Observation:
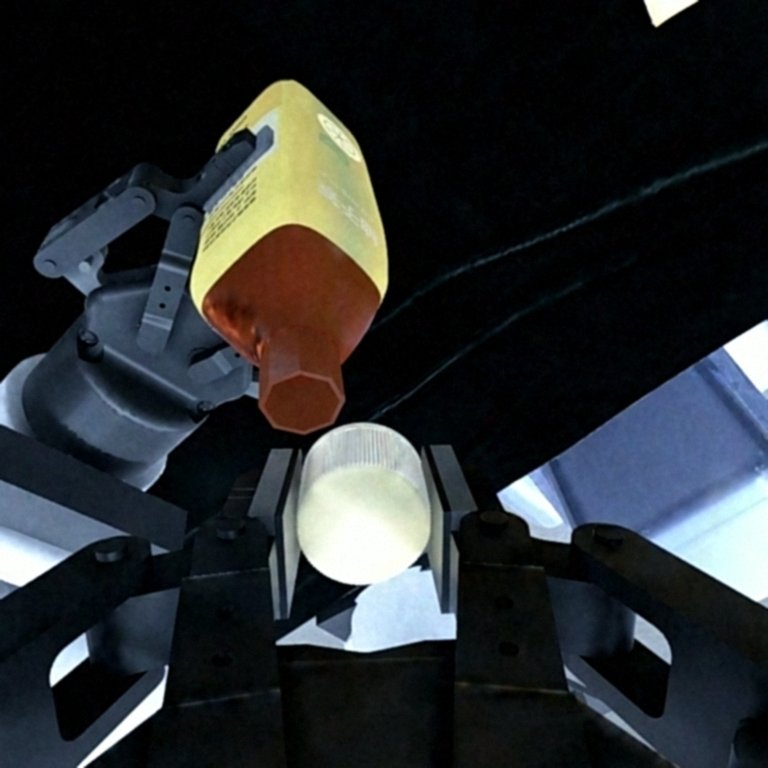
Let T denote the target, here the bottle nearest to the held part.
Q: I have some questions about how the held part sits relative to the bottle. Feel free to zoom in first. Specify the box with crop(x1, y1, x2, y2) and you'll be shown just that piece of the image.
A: crop(180, 310, 510, 640)
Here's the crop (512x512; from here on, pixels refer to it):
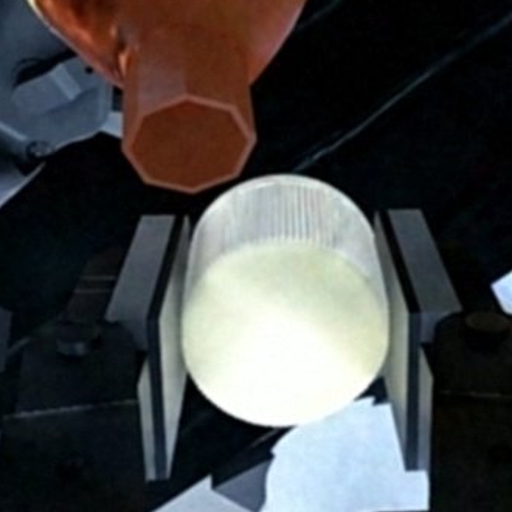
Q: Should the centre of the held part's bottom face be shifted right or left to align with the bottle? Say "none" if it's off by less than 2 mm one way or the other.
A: left
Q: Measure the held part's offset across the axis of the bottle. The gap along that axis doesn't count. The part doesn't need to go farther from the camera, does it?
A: No, it doesn't.
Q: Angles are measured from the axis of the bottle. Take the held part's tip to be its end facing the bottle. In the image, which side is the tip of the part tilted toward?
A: Right
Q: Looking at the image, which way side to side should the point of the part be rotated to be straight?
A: Left
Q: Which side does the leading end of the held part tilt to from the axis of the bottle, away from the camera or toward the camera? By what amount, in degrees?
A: 24 degrees away
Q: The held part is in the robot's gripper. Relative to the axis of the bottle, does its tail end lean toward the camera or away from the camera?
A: toward
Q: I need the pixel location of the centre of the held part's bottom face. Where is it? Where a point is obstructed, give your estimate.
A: (285, 261)
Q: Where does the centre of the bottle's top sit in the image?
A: (189, 146)
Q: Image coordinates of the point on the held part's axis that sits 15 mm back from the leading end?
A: (286, 304)
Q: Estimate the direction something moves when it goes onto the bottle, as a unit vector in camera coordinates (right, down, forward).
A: [-0.14, -0.64, 0.76]
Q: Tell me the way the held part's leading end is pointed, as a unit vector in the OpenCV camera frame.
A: [-0.04, -0.28, 0.96]
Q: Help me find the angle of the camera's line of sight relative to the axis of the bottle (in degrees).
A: 42
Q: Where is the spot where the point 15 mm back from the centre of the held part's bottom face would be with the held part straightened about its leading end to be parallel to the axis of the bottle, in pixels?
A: (296, 335)
